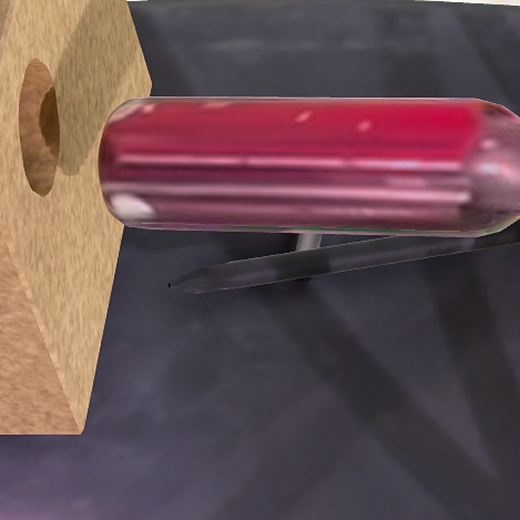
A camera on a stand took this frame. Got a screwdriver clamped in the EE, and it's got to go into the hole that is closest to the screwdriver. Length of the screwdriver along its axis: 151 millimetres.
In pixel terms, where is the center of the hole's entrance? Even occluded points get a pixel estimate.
(39, 127)
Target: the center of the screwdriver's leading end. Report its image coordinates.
(106, 162)
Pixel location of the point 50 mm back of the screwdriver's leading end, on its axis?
(495, 168)
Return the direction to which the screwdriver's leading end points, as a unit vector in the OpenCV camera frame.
[-0.93, -0.03, 0.37]
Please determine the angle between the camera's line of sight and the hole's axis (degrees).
73°
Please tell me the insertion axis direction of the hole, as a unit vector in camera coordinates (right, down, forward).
[-0.96, 0.02, 0.29]
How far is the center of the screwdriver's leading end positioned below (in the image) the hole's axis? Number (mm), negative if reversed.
4.7
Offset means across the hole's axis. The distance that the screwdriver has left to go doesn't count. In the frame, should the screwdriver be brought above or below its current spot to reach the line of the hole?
Above
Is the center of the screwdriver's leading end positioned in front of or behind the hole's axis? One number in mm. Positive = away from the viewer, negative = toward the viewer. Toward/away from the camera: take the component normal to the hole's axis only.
1.6
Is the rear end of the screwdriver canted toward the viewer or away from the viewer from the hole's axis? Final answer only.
Toward
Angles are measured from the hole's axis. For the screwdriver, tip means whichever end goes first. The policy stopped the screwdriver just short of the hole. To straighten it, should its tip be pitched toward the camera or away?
Its tip should be pitched toward the camera.
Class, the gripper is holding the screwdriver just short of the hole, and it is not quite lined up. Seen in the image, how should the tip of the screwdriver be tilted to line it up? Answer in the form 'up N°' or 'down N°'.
down 3°
